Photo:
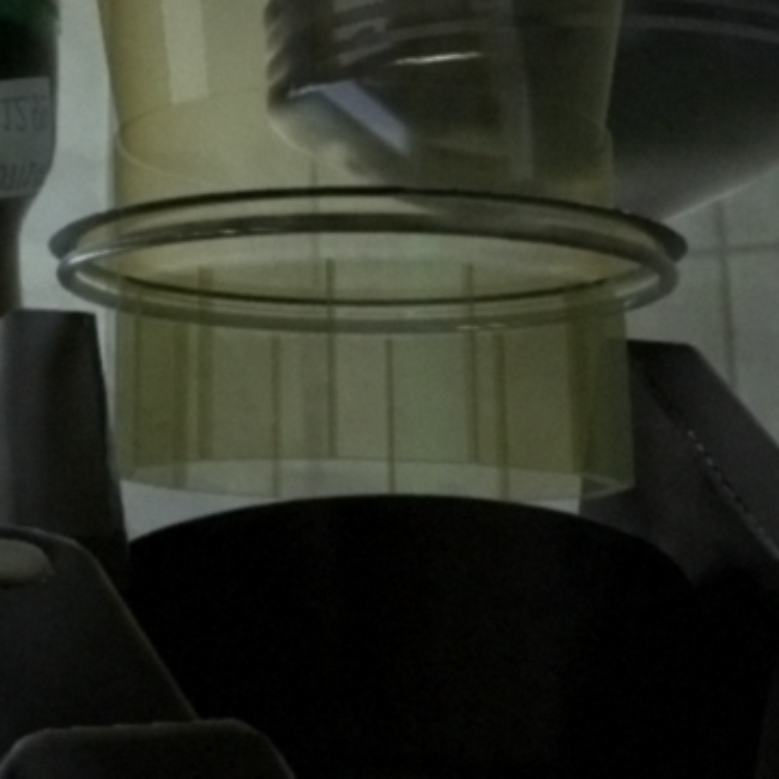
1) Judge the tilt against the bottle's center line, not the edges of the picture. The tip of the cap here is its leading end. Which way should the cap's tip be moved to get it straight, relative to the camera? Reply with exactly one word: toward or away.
toward

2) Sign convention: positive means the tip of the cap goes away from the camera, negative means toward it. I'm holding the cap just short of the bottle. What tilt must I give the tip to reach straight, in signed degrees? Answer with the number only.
-17

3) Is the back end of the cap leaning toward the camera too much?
Yes

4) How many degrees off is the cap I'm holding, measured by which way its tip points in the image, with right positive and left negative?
-3°

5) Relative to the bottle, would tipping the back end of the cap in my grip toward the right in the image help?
No

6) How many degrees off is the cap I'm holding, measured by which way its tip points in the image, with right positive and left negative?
-3°
